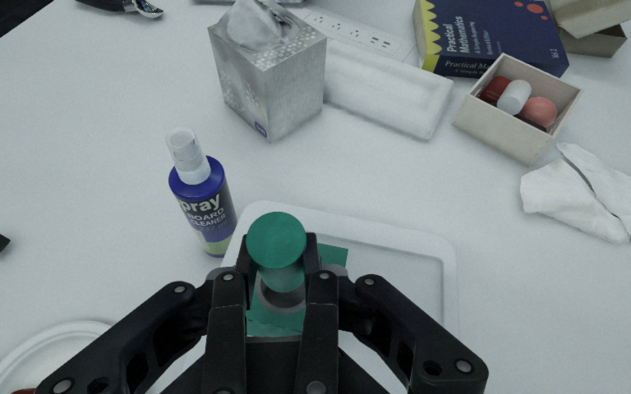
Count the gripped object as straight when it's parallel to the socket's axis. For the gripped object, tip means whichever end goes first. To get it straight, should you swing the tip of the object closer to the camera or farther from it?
closer
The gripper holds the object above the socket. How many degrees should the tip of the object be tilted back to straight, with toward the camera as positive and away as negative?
+7°
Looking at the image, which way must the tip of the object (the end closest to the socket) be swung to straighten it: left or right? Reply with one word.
left
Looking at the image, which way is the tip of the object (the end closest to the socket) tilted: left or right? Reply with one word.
right
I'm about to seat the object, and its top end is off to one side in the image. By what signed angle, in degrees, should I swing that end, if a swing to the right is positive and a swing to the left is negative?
2°
